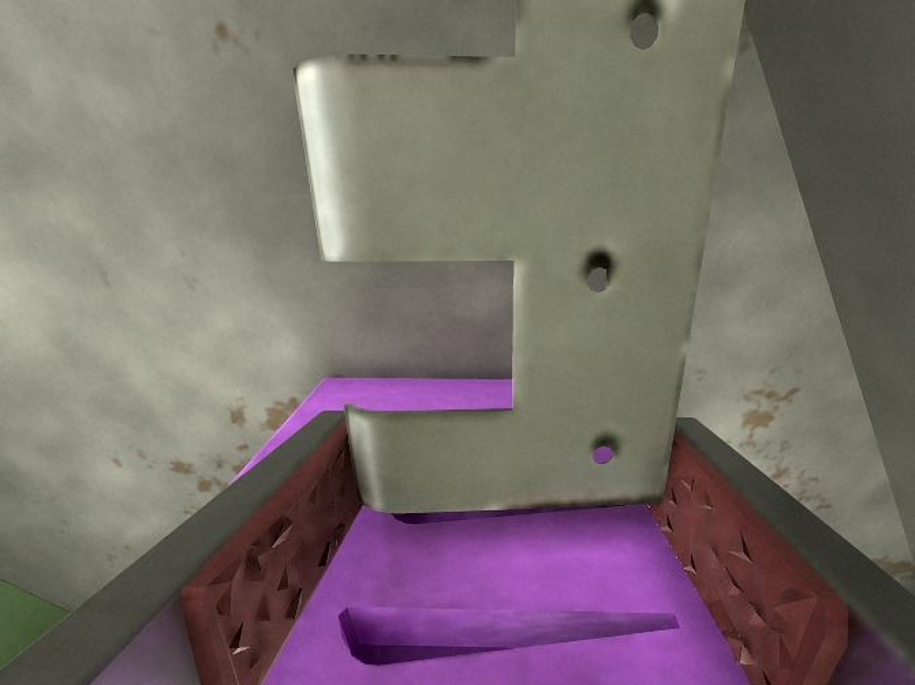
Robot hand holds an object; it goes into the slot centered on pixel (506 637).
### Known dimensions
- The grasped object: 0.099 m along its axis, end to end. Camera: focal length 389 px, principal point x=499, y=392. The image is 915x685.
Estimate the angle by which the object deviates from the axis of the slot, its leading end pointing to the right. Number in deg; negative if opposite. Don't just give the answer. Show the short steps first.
Leading end at x=508, y=506
50 mm back along its center line: x=509, y=163
If it were straight, that would be at x=514, y=154
The difference has a component of 5.2 px to the left
At about 8.86 px/mm, that's 5.2 / 8.86 = 0.6 mm
Its rear end leans asin(0.6 / 50) = 1° that way, so its leading end points to the right
Answer: +1
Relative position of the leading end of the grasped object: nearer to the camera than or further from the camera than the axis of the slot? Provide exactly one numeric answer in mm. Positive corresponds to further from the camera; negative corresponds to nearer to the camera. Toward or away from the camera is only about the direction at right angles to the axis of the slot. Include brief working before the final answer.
Leading end at x=508, y=506, slot at x=506, y=637
Gap along the axis ≈ 15.8 mm
Pushed straight in, it lands at x=507, y=567
Its miss has a component of 69.4 px further from the camera
Scale that way ≈ 5.53 px/mm
Offset = 69.4 / 5.53 = 12.5 mm
Answer: +12.5
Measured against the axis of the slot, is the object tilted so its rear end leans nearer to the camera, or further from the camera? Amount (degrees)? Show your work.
If it were straight, the object would be seen about 44° from end-on
It's seen about 54° from end-on
Its rear end leans 54 - 44 = 10° further from the camera, so its leading end points nearer to the camera
Answer: further, 10°
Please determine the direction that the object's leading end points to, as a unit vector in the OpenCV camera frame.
[0.00, 0.94, 0.34]
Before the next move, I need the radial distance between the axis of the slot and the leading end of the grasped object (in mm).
12.6 mm
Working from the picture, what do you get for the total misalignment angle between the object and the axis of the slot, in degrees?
10°
